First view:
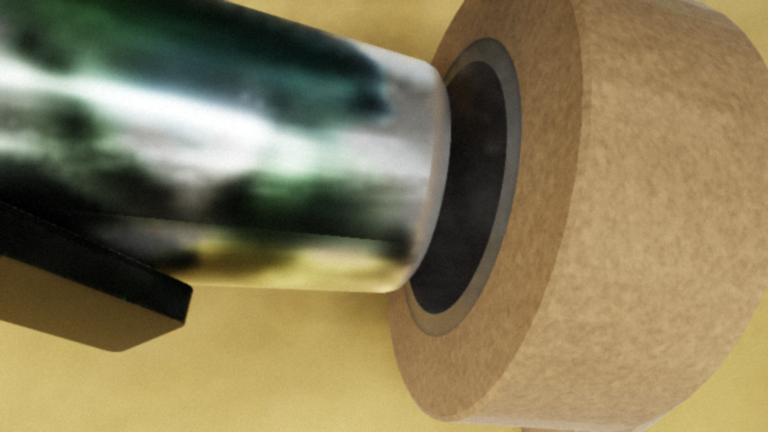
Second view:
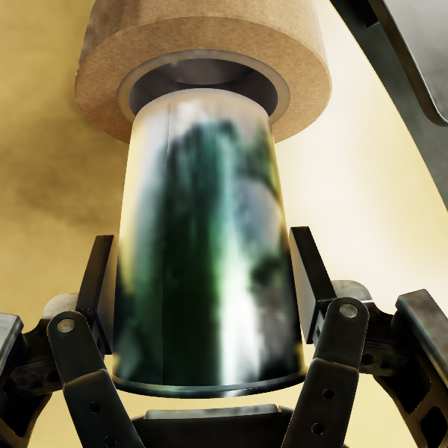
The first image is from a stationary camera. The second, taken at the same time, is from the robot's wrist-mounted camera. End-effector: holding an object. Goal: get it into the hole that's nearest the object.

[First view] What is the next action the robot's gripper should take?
It's lined up and straight, so push it straight in.
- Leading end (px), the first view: (414, 181)
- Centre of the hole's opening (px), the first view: (444, 188)
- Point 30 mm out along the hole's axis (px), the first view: (315, 164)
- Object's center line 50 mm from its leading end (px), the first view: (182, 141)
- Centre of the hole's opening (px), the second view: (203, 104)
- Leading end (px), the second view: (201, 120)
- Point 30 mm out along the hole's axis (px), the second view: (203, 176)
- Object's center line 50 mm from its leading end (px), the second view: (203, 253)
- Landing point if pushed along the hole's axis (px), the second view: (202, 104)
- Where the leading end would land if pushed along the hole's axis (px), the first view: (444, 186)
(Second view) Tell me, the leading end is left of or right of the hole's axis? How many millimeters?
Left, 0.4 mm
